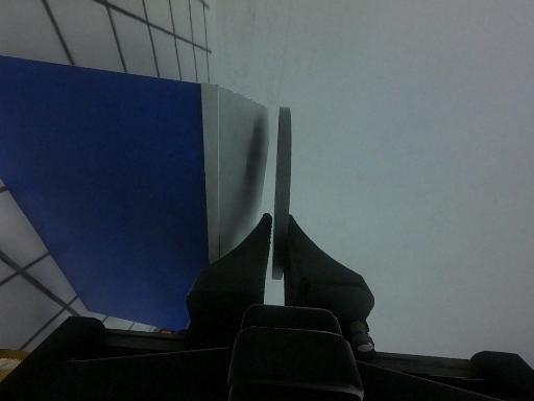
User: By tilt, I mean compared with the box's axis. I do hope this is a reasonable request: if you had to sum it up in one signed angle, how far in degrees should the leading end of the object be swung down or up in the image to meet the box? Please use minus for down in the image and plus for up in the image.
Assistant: +7°

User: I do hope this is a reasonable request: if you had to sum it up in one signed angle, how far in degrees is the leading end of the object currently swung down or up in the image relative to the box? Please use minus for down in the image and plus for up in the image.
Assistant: -7°

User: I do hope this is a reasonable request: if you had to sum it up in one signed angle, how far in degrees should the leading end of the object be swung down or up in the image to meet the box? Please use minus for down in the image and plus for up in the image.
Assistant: +7°

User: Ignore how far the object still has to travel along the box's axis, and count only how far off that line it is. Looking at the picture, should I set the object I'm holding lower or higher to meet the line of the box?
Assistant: lower

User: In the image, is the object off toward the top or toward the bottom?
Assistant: Top

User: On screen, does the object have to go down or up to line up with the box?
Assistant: Down
